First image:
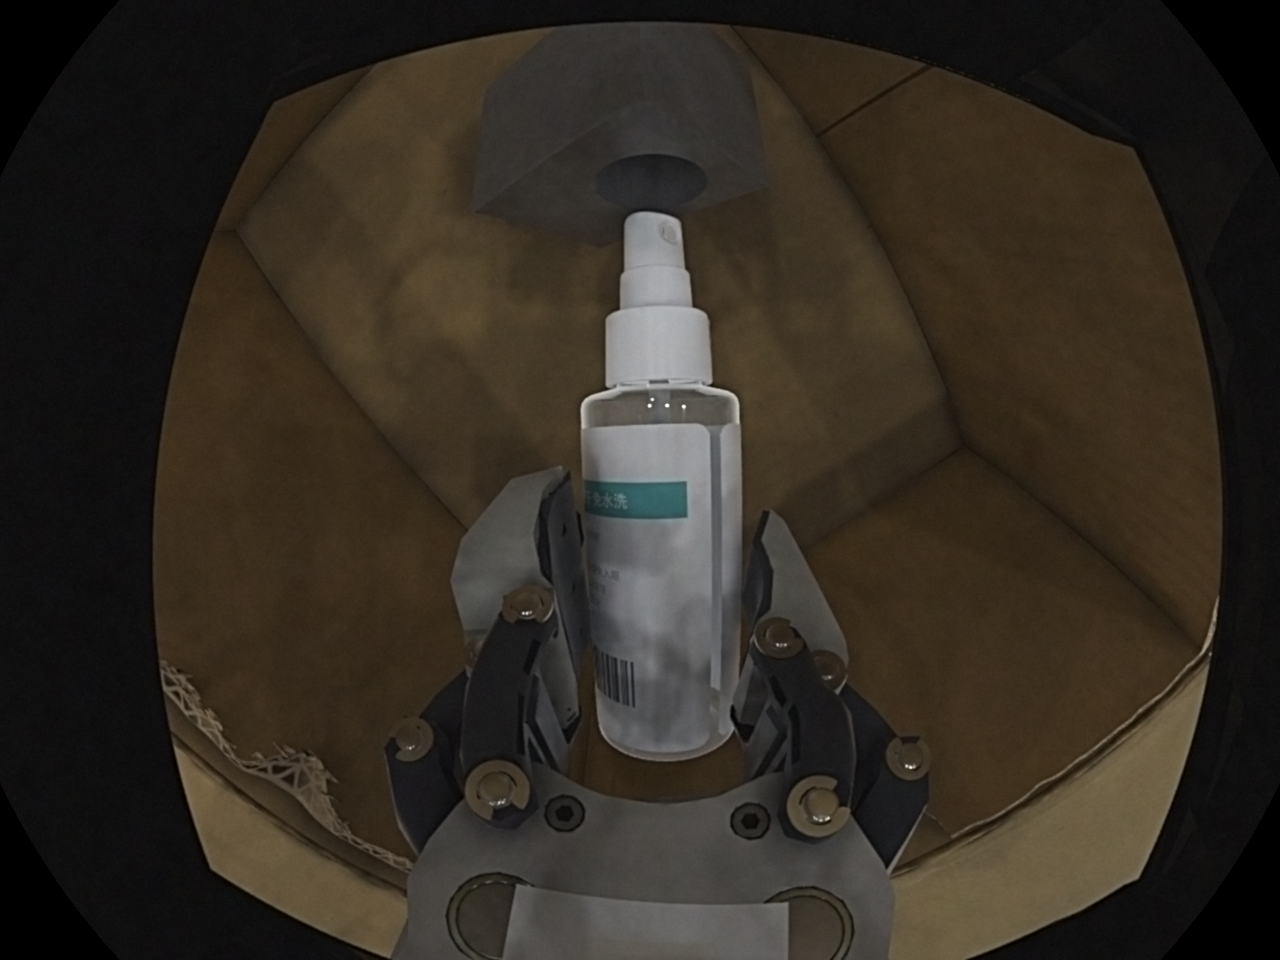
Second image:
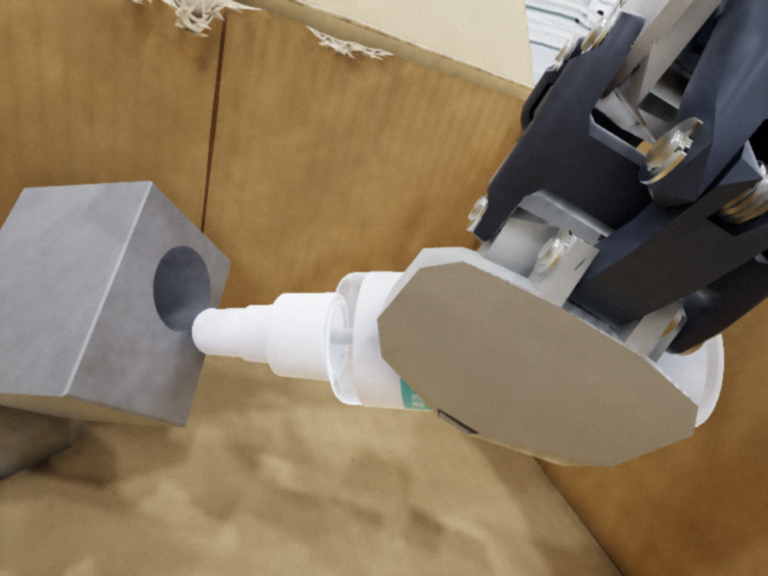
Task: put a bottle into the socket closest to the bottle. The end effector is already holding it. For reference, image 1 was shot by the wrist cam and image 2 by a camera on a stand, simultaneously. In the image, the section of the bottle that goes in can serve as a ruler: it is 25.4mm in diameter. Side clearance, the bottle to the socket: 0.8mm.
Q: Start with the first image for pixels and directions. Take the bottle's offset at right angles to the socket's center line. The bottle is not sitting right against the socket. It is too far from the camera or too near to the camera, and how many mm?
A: Too far from the camera, by 15 mm.
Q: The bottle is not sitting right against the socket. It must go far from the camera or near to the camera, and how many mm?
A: Near to the camera, by 15 mm.
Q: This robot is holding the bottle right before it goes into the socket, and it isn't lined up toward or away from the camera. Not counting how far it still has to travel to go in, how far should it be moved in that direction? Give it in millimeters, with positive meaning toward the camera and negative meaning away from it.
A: +15 mm
